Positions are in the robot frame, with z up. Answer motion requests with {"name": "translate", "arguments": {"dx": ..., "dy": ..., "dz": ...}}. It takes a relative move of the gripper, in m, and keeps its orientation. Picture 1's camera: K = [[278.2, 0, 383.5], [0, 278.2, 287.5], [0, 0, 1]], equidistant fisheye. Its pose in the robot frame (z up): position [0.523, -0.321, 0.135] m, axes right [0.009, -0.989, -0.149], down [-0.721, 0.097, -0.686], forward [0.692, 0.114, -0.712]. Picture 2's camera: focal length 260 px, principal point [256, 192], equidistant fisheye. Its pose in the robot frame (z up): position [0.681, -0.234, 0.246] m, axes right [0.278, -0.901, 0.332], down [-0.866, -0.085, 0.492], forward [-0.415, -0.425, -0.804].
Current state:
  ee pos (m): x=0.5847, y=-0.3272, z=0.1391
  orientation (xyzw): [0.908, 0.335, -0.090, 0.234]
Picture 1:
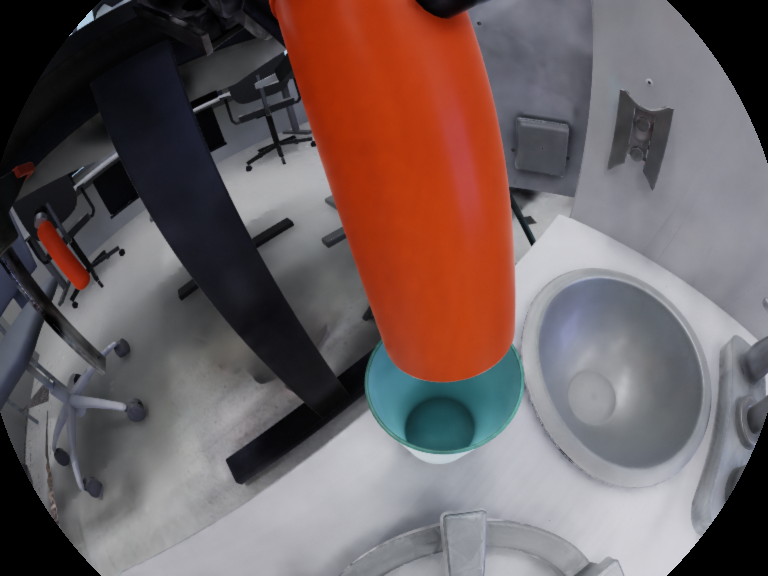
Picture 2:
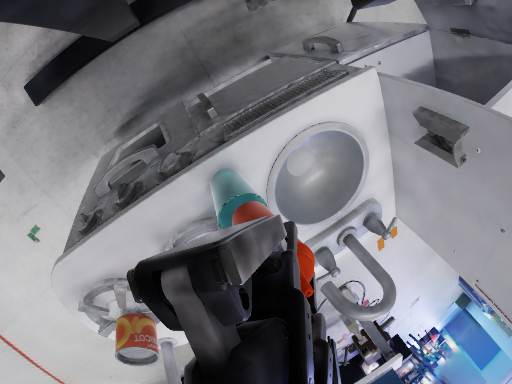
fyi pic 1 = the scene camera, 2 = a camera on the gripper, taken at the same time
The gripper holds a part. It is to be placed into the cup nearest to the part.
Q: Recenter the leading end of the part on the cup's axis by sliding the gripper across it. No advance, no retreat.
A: {"name": "translate", "arguments": {"dx": -0.0055, "dy": 0.0014, "dz": 0.0000}}
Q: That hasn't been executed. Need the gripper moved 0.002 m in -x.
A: {"name": "translate", "arguments": {"dx": -0.0020, "dy": 0.0000, "dz": 0.0000}}
